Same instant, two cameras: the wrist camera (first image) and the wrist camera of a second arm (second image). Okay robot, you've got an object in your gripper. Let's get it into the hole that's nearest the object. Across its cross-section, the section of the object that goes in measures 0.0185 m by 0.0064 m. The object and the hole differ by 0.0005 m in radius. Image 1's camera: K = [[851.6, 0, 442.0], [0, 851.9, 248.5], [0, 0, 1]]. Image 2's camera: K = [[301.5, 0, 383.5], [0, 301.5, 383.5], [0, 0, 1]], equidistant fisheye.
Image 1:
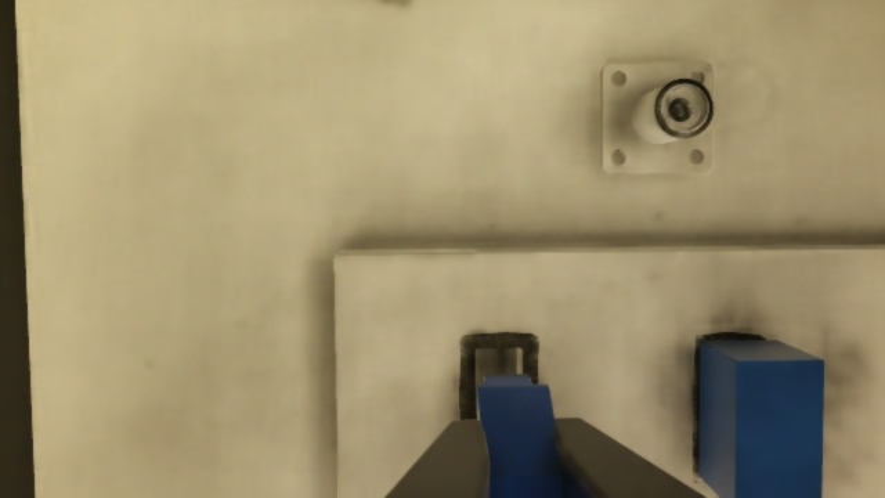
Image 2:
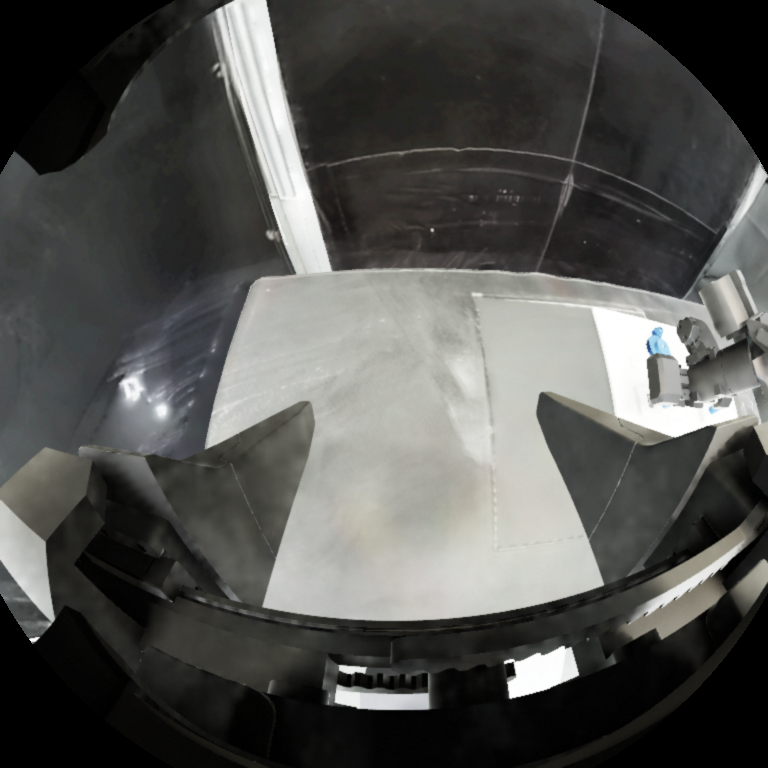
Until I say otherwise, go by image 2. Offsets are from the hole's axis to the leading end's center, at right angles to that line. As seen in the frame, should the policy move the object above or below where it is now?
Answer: Above
